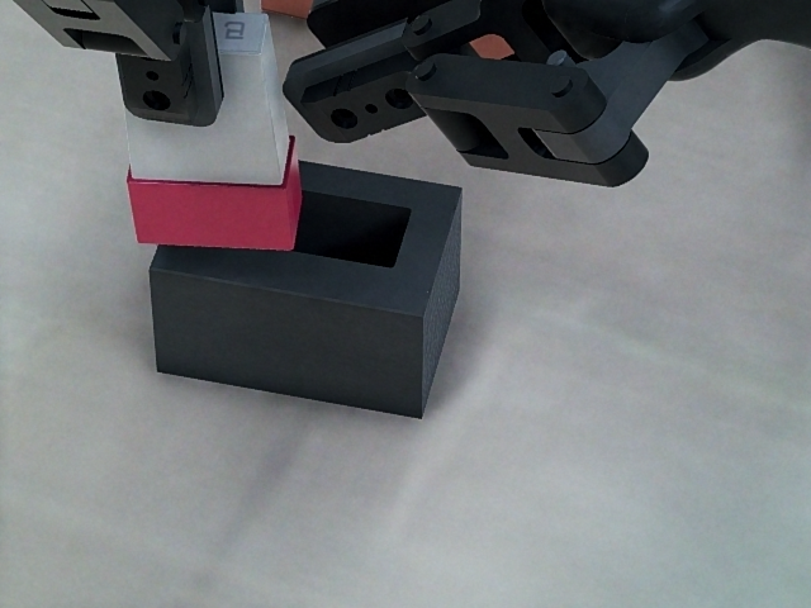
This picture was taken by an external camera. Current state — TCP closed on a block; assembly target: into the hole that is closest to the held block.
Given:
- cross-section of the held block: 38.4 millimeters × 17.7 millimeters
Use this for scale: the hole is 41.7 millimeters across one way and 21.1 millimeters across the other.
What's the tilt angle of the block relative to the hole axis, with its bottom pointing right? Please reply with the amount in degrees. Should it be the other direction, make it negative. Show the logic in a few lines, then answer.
Bottom at [219, 219]
30 mm back along its center line: [207, 135]
If it were straight, that would be at [215, 132]
The difference has a component of 7.5 px left
At about 4.25 px/mm, that's 7.5 / 4.25 = 1.8 mm
Its top leans asin(1.8 / 30) = 3° that way, so its bottom points right
Answer: 3
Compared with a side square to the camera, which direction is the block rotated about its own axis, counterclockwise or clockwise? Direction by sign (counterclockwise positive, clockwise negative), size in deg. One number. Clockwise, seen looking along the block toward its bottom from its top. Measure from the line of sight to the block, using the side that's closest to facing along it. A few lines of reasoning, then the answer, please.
Across its bottom, its midline runs from [142, 216] to [298, 223]
Square to the camera, that would run from [141, 231] to [298, 208]
So it's rolled about 14° clockwise
Answer: -14
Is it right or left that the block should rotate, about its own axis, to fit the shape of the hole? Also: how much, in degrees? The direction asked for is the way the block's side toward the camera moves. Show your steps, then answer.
Across its bottom, its midline runs from [142, 216] to [298, 223]
Matched to the hole, that would run from [144, 209] to [296, 230]
So it's rolled about 7° right
Answer: 7° left
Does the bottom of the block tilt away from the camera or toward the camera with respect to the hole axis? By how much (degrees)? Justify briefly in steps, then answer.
Bottom at [219, 219]
30 mm back along its center line: [207, 135]
If it were straight, that would be at [215, 132]
The difference has a component of 3.1 px toward the camera
At about 3.0 px/mm, that's 3.1 / 3.0 = 1.0 mm
Its top leans asin(1.0 / 30) = 2° that way, so its bottom points away from the camera
Answer: 2° away
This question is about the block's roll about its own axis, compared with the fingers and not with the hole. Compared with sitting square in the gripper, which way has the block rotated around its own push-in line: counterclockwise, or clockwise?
It has rotated counterclockwise, by 7 degrees.
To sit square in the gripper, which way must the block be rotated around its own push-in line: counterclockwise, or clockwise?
It must be rotated clockwise, by 7 degrees.
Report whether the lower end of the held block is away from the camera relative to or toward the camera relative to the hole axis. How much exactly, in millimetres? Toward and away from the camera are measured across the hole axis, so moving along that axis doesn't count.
13.6 mm toward
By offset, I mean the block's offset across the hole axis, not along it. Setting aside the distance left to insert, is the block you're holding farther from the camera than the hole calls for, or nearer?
Nearer
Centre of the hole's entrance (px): [321, 224]
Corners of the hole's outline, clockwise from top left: [251, 181], [412, 208], [393, 268], [230, 240]
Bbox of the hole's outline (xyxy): [230, 181, 412, 268]
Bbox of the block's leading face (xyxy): [136, 189, 302, 251]
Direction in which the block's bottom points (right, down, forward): [0.05, 0.64, 0.77]
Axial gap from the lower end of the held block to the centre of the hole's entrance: 17.2 mm
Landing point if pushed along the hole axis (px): [222, 268]
